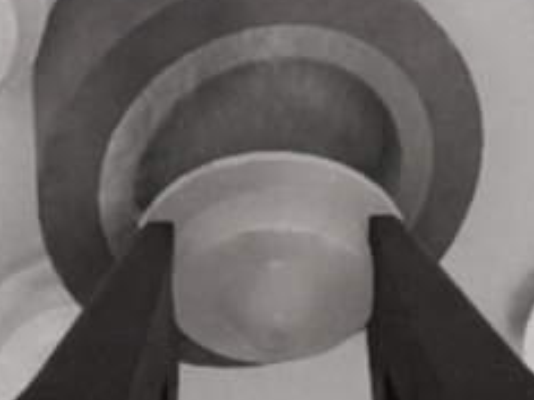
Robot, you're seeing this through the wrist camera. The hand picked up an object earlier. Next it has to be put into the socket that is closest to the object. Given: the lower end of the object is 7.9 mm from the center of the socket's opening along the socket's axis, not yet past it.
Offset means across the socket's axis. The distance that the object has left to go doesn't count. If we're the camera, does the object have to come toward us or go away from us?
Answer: toward us
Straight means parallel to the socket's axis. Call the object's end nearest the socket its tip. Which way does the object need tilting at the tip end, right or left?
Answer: Left
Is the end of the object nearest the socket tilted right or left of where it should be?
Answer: right
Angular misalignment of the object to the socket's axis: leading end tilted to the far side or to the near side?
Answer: Near side
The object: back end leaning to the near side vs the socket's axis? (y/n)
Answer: No
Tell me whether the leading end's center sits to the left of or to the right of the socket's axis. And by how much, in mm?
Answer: Left, 2.4 mm
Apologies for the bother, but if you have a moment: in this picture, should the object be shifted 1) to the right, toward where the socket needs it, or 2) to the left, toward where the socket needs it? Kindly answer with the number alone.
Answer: 1
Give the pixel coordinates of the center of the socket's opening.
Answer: [271, 181]
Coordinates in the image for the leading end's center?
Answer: [270, 240]
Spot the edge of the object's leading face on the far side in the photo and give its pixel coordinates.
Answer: [308, 320]
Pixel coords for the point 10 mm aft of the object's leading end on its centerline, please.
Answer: [274, 323]
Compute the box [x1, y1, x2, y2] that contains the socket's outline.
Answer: [133, 56, 401, 297]
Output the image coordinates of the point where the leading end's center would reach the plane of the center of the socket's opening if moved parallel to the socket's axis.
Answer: [254, 197]
